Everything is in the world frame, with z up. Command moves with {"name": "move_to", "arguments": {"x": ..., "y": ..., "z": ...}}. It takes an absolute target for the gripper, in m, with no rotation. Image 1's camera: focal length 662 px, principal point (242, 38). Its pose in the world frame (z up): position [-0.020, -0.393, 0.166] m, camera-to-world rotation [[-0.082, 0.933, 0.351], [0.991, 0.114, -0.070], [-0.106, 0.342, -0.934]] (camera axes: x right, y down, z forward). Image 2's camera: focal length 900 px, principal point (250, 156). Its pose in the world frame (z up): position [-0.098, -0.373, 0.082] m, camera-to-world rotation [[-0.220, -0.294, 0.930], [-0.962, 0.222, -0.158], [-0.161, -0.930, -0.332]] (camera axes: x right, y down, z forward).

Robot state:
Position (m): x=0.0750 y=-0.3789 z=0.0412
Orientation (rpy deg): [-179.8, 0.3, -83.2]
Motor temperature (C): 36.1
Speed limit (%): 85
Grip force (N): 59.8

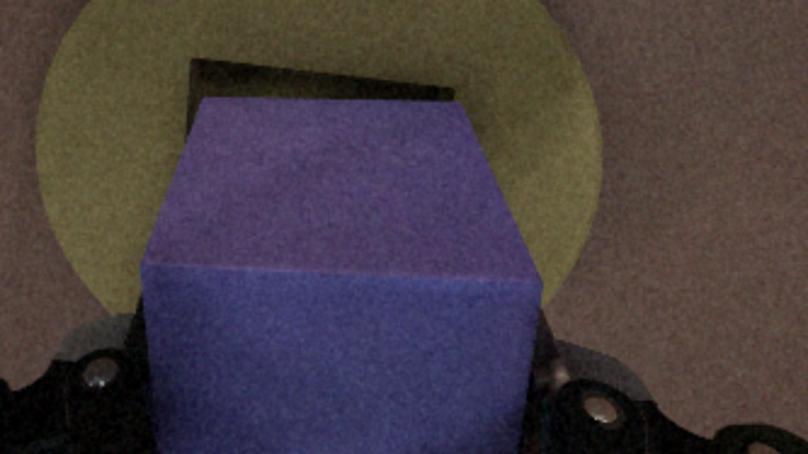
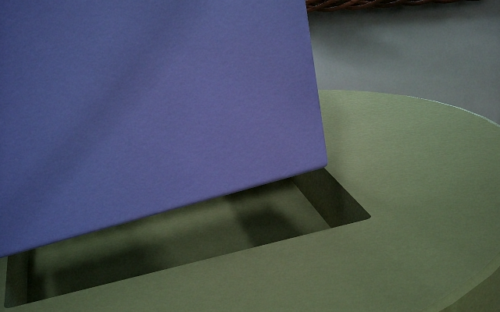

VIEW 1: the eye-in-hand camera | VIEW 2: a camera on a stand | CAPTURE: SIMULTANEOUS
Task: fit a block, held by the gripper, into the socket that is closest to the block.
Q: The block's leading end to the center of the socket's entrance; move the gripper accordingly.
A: {"name": "move_to", "arguments": {"x": 0.0755, "y": -0.3845, "z": 0.0323}}
